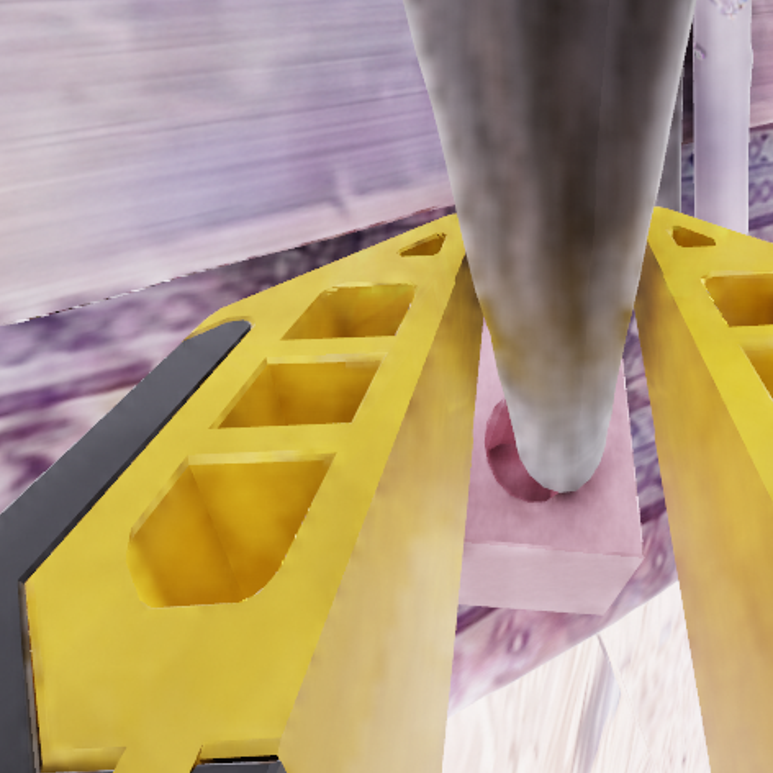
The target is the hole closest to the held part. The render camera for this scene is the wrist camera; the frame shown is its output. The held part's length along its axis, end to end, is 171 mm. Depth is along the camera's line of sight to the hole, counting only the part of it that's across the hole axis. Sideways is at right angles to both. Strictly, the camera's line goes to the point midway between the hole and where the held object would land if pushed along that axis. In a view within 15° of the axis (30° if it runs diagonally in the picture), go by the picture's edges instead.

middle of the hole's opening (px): (531, 440)
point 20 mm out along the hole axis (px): (549, 397)
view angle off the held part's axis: 11°
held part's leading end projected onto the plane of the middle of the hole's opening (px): (555, 444)
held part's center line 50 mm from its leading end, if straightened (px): (616, 308)
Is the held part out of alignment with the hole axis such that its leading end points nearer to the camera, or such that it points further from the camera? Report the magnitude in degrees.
further, 18°
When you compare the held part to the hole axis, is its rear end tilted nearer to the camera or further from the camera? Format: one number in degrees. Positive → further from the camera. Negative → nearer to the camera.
-18
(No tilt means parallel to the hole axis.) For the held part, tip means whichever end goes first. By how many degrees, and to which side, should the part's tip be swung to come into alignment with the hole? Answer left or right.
6 degrees, left
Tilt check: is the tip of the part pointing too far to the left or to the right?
right
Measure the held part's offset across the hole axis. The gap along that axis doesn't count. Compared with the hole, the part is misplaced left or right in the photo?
Right
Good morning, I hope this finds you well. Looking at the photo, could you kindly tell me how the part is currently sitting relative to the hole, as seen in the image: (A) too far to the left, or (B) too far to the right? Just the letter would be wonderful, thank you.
B
